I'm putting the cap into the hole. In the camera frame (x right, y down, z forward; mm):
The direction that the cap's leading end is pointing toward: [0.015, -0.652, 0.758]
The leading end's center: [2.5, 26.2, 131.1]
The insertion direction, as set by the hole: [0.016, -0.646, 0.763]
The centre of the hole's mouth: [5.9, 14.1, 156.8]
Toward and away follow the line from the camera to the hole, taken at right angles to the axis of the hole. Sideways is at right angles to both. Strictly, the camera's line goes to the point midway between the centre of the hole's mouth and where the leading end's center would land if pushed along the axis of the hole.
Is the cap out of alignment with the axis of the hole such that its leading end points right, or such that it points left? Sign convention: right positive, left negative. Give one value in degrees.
0
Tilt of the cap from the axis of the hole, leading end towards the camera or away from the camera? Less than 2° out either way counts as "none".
none
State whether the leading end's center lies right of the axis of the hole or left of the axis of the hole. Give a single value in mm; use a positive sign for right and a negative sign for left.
-2.8
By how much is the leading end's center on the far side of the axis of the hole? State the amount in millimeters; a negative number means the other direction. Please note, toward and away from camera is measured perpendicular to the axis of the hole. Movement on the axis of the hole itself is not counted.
-7.5
